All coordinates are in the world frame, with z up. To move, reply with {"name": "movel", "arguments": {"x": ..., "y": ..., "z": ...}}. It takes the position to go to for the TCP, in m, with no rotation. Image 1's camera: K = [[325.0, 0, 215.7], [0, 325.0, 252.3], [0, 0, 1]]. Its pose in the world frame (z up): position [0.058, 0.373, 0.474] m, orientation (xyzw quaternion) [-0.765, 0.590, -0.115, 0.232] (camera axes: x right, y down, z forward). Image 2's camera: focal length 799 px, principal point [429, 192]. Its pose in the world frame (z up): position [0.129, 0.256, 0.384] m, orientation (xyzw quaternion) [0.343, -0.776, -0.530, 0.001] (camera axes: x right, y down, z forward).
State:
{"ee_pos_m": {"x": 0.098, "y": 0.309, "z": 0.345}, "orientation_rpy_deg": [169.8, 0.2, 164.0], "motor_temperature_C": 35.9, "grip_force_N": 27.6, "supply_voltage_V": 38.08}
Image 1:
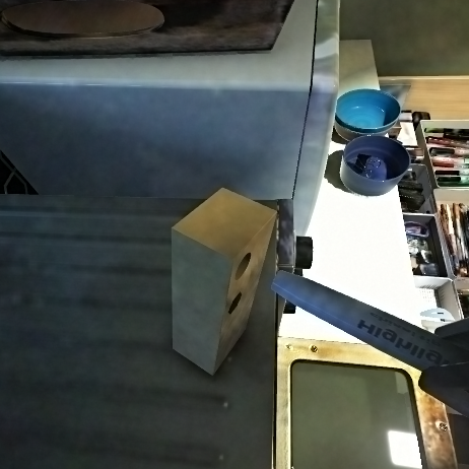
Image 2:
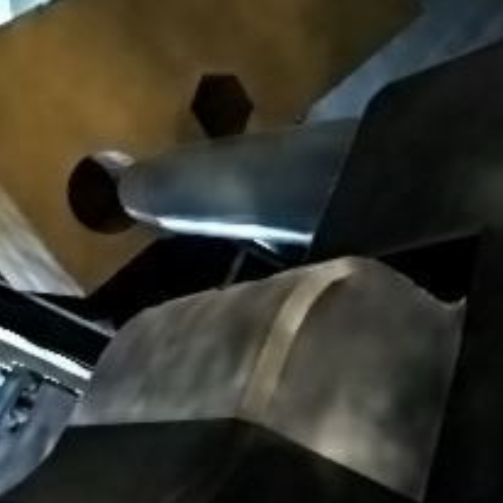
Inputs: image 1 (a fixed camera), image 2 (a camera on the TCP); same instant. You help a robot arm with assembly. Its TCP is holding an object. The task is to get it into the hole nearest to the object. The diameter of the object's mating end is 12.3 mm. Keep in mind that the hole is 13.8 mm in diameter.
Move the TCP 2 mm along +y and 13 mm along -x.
{"name": "movel", "arguments": {"x": 0.085, "y": 0.311, "z": 0.345}}
